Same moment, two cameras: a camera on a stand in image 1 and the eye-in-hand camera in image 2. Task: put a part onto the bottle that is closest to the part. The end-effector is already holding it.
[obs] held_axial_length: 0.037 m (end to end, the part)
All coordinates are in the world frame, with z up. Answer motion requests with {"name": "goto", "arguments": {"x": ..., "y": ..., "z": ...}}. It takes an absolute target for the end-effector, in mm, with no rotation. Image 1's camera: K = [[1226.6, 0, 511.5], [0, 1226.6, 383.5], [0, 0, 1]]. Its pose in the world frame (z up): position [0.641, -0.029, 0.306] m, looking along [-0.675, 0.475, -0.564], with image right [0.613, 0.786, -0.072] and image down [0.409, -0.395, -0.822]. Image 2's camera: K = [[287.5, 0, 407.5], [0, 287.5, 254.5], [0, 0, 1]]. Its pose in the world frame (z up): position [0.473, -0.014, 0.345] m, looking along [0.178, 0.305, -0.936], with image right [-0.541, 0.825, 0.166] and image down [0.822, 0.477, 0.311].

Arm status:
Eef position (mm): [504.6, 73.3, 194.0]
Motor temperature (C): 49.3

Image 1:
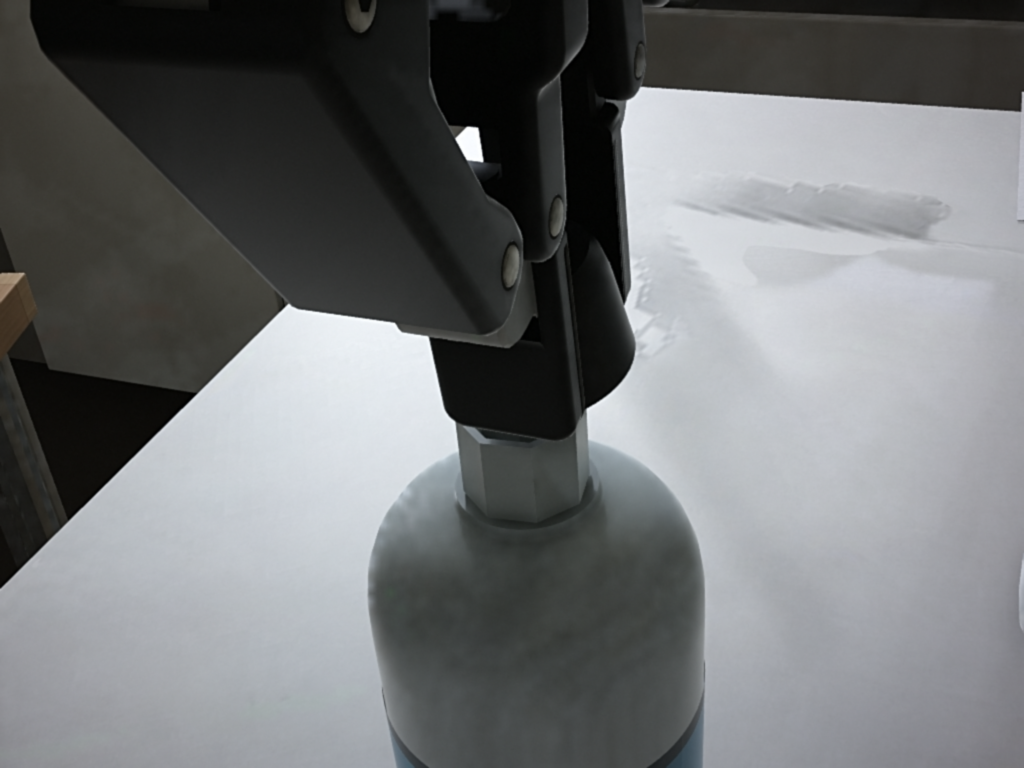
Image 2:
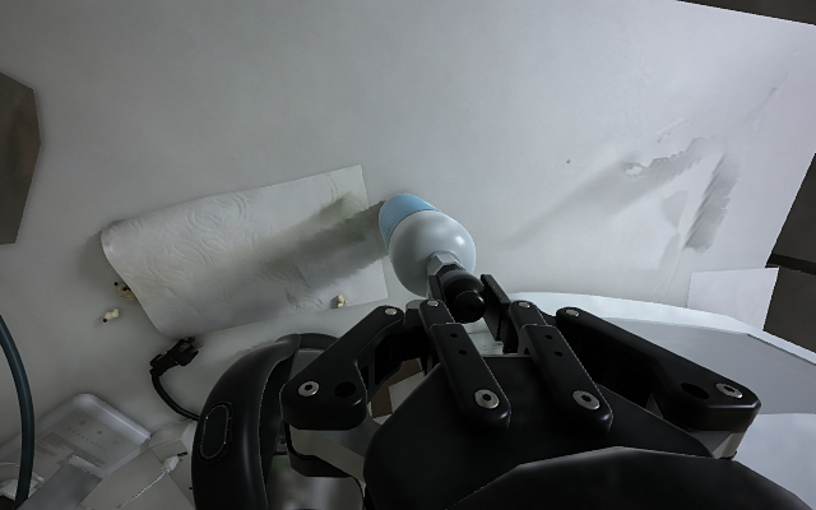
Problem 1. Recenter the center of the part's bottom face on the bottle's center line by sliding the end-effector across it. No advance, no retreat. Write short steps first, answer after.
Now at [504.6, 73.3, 194.0]
Move by [-3.8, -5.6, 0.0]
x: 504.6 - 3.8 = 500.8
y: 73.3 - 5.6 = 67.7
z: 194.0 + 0.0 = 194.0
Answer: {"name": "goto", "arguments": {"x": 500.8, "y": 67.7, "z": 194.0}}
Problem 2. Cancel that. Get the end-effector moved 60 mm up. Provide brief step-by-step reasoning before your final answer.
Now at [504.6, 73.3, 194.0]
Move by [0.0, 0.0, 60.0]
x: 504.6 + 0.0 = 504.6
y: 73.3 + 0.0 = 73.3
z: 194.0 + 60.0 = 254.0
Answer: {"name": "goto", "arguments": {"x": 504.6, "y": 73.3, "z": 254.0}}
